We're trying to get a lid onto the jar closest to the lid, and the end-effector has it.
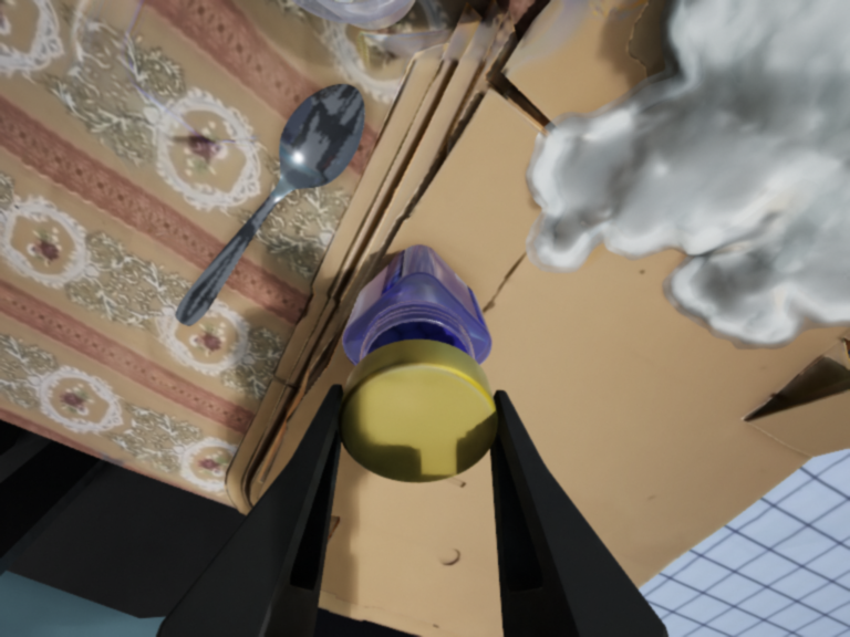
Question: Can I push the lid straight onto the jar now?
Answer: No. Tilt the lid's tail end 4° toward the camera, pivoting on its leading end. Move the lid 2 mm away from the camera. Then push it straight on.
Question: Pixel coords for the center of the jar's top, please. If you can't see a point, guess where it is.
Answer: (417, 369)
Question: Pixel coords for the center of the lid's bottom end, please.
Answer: (418, 401)
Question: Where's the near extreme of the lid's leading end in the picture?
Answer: (418, 338)
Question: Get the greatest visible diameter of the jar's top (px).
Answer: 114
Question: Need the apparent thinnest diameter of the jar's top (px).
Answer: 96
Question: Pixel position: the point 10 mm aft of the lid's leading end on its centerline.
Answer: (418, 419)
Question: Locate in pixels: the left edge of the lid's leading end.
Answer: (344, 401)
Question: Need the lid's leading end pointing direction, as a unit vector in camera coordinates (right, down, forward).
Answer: [-0.02, -0.48, 0.88]
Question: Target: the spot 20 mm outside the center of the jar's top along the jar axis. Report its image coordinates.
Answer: (417, 396)
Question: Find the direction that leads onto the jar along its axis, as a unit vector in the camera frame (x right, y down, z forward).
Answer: [-0.02, -0.42, 0.91]
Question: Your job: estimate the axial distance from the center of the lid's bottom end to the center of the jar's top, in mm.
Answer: 26
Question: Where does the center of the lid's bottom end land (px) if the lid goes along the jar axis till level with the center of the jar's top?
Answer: (418, 365)
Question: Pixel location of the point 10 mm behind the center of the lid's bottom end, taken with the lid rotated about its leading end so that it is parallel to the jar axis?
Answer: (417, 417)
